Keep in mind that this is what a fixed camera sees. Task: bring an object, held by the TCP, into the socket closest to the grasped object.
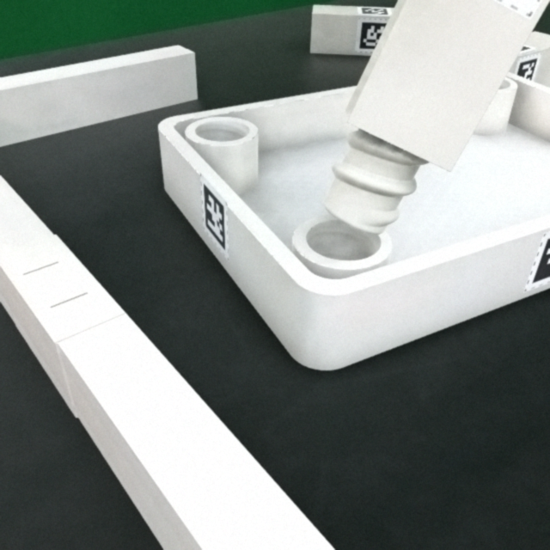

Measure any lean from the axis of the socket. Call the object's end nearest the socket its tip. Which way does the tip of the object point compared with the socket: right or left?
Left
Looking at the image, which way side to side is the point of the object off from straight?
Left
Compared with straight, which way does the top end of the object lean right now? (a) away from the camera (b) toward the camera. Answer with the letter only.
a
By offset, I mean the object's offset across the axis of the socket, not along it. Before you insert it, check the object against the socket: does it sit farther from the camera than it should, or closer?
Closer
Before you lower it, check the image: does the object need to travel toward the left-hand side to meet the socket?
Yes
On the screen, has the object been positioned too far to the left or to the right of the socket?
It has been positioned too far to the right.
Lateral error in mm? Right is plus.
1.9 mm
